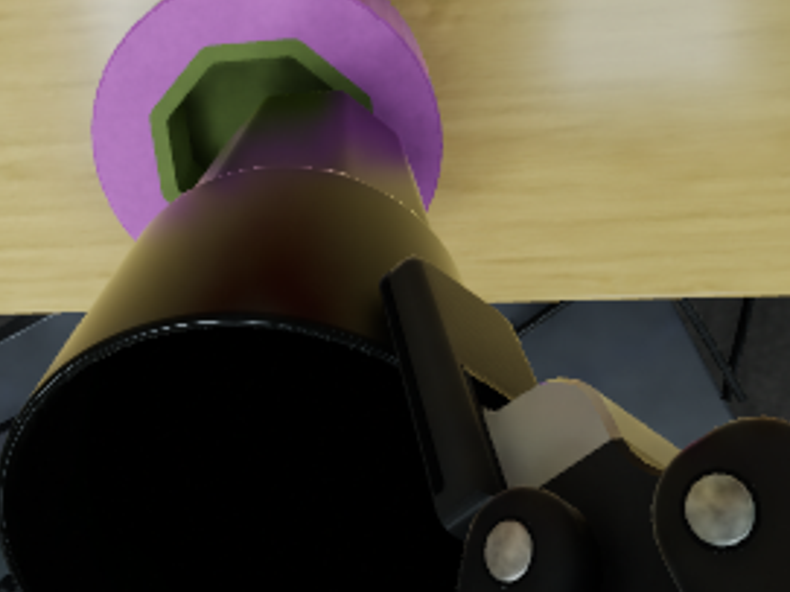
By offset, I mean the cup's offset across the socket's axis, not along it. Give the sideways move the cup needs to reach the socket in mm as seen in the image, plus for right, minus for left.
-16 mm
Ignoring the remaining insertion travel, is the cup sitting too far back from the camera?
Yes.
